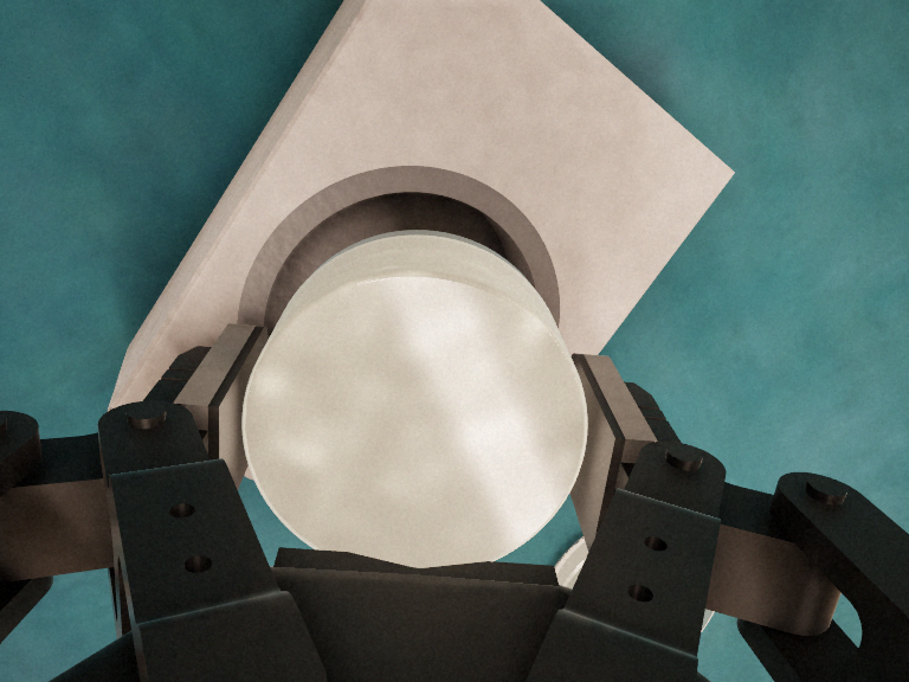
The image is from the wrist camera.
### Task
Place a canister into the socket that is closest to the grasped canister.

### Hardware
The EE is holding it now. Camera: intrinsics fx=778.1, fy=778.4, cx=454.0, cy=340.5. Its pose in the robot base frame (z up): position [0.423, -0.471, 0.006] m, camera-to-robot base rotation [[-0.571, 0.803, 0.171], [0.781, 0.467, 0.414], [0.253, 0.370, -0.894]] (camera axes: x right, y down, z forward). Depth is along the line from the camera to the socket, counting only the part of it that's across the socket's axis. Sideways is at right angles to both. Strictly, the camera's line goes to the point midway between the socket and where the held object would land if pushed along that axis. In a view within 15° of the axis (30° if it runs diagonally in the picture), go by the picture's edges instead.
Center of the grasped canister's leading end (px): (418, 366)
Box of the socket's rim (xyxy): [263, 192, 537, 453]
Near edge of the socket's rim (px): (341, 209)
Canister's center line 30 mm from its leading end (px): (416, 436)
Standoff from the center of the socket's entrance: 7.6 mm
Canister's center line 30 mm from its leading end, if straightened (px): (456, 438)
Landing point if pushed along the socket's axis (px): (410, 352)
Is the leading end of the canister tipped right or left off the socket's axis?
Right
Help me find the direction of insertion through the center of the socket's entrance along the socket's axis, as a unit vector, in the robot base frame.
[0.00, 0.00, -1.00]
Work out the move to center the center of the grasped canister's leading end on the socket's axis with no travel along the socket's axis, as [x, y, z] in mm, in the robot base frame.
[-3.4, -3.4, 0.0]
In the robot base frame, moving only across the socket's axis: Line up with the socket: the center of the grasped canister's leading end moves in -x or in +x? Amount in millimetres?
-x, 3.4 mm
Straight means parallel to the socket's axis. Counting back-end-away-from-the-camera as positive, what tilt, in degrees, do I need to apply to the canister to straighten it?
7 degrees
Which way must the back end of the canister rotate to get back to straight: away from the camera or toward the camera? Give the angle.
Away from the camera, 7°
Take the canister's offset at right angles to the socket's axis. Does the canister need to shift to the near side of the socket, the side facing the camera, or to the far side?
near
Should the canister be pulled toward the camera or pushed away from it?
pulled
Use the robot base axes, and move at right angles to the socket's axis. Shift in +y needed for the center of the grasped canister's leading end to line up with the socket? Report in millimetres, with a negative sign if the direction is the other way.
-3.4
